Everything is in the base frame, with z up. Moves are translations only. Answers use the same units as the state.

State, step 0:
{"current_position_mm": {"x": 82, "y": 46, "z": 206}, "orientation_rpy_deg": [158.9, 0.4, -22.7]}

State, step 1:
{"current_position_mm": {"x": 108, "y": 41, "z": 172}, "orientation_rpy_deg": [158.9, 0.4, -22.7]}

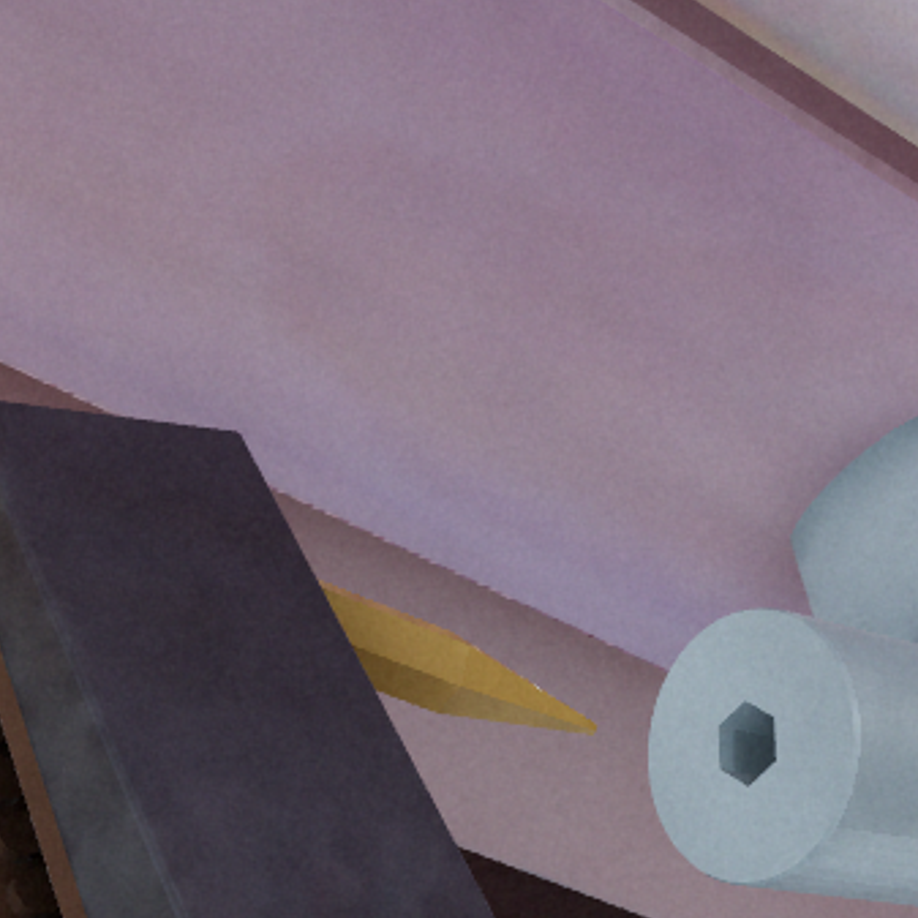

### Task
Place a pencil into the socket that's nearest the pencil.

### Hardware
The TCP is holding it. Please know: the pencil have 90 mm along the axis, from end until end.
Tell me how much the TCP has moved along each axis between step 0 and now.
{"x": 26, "y": -5, "z": -34}
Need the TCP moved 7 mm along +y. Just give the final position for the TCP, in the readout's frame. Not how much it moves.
{"x": 108, "y": 48, "z": 172}
